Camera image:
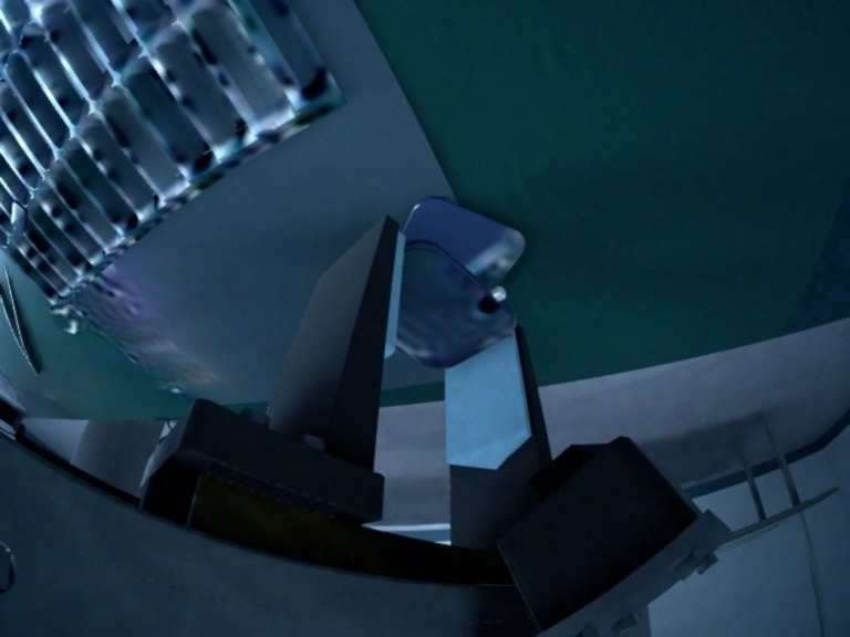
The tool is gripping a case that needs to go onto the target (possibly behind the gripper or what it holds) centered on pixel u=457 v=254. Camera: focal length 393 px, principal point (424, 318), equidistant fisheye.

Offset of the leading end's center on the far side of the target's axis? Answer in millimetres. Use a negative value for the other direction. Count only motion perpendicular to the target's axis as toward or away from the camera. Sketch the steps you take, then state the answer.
Leading end at (435, 303), target at (457, 254)
Gap along the axis ≈ 39.1 mm
Pushed straight on, it lands at (434, 229)
Its miss has a component of 26.1 px to the near side
Scale that way ≈ 2.15 px/mm
Offset = 26.1 / 2.15 = 12.1 mm
Answer: -12.1
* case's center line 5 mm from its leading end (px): (435, 315)
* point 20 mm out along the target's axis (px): (460, 289)
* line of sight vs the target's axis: 37°
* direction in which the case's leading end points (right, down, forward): [0.02, -0.72, 0.69]
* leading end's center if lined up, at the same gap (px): (464, 329)
